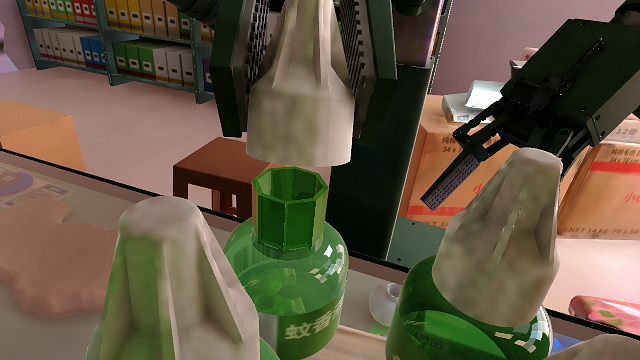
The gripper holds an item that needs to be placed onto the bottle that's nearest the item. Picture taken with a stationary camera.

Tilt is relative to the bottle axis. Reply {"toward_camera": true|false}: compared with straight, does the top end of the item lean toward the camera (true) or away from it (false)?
{"toward_camera": false}
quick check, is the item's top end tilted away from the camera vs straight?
yes
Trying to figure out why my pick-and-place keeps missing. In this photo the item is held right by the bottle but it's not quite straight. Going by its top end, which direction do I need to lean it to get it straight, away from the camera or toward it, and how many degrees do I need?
Toward the camera, 14°
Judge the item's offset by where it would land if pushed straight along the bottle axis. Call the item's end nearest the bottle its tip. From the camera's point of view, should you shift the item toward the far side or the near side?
The far side
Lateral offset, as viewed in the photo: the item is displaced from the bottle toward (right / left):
Right
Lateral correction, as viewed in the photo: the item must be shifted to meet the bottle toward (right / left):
Left
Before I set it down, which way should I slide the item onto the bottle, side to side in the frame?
Left
